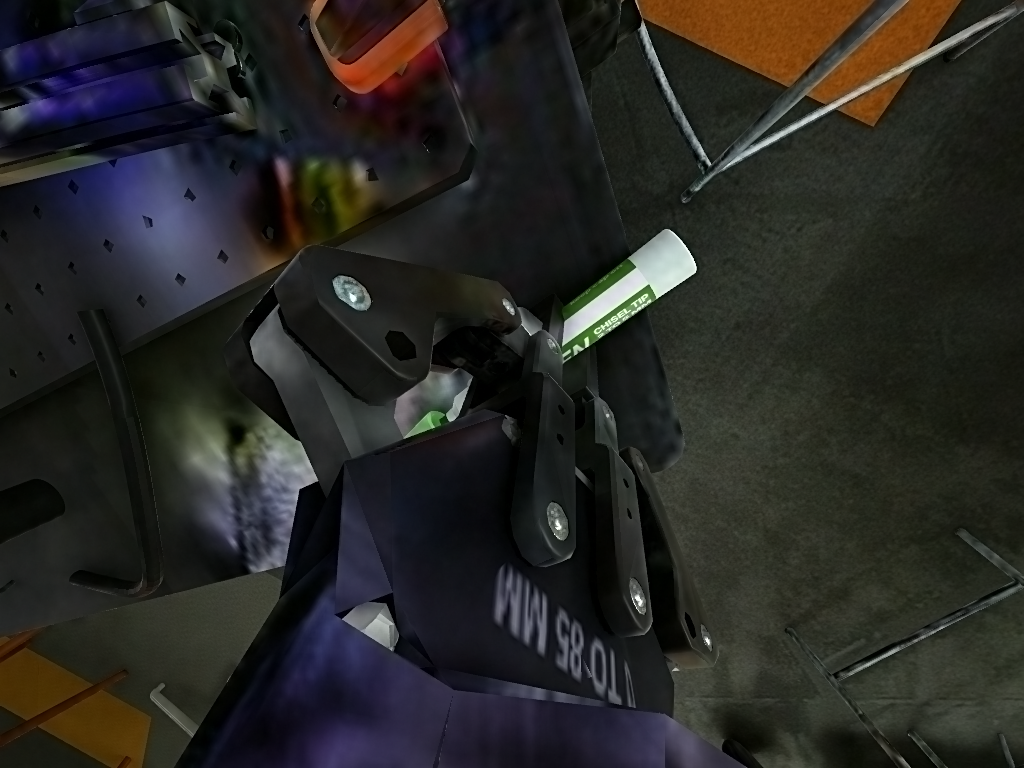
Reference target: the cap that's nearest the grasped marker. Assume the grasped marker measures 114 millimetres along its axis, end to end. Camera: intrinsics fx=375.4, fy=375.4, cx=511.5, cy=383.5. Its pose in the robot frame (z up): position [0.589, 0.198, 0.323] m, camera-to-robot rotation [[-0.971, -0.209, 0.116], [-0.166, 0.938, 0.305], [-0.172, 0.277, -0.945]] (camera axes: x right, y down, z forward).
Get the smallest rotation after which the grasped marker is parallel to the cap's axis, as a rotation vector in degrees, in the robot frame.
[-1, 0, 9]
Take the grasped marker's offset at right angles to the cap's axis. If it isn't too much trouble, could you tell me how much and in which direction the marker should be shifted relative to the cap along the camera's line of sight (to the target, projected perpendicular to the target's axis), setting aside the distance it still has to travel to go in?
5 mm away from the camera
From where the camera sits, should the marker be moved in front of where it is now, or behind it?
behind
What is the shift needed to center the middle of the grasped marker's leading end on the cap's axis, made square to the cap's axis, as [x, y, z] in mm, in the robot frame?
[-0.5, 0.3, -5.0]
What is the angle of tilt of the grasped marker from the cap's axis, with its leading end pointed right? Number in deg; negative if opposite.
-9
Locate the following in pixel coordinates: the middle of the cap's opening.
(443, 424)
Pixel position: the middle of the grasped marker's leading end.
(442, 423)
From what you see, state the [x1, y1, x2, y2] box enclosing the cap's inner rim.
[431, 413, 455, 436]
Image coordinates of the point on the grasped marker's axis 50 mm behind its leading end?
(533, 356)
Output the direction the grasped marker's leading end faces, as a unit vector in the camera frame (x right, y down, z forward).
[-0.78, 0.56, 0.29]
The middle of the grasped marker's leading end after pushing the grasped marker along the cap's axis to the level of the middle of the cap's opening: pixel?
(438, 428)
